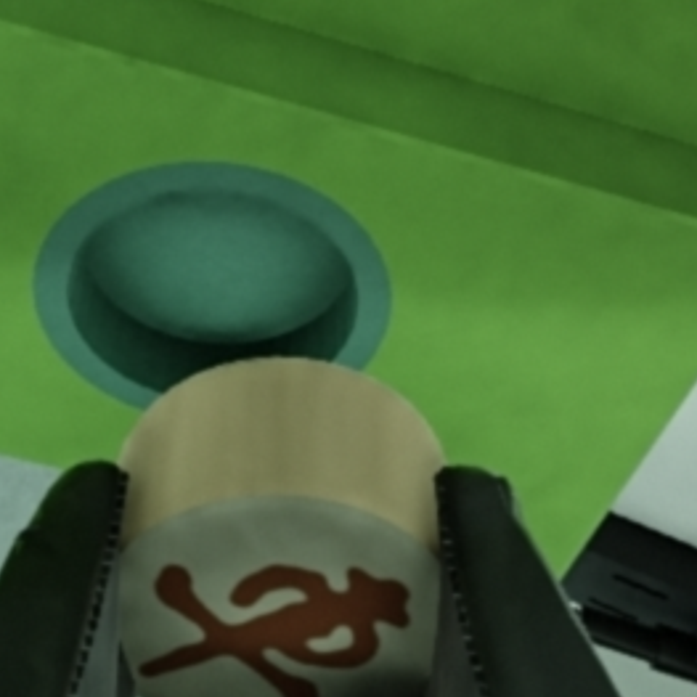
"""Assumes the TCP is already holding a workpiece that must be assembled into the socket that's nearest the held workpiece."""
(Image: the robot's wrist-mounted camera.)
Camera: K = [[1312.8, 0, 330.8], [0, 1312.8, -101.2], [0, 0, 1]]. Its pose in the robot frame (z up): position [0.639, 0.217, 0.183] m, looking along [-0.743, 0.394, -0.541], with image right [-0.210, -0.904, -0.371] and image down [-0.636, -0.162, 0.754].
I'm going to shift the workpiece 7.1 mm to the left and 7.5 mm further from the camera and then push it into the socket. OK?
Not yet. Tilt the workpiece's rear end 4 degrees further from the camera, pivoting on its leading end. Then make that move, and slide it straight in.
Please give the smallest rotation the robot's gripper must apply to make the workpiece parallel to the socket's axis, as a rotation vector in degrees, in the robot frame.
[-2, -4, -1]
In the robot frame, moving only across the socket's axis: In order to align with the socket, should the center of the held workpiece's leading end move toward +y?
Yes
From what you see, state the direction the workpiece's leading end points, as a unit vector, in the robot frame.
[-0.41, 0.43, -0.81]
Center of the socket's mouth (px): [212, 301]
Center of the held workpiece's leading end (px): [283, 476]
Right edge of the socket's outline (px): [357, 312]
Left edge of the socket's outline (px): [66, 289]
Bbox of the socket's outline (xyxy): [66, 189, 357, 401]
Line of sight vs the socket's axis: 46 degrees
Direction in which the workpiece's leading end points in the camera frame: [0.00, -0.42, 0.91]
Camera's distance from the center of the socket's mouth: 12.9 cm
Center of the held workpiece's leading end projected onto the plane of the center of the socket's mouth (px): [294, 247]
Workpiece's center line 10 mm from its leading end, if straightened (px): [276, 602]
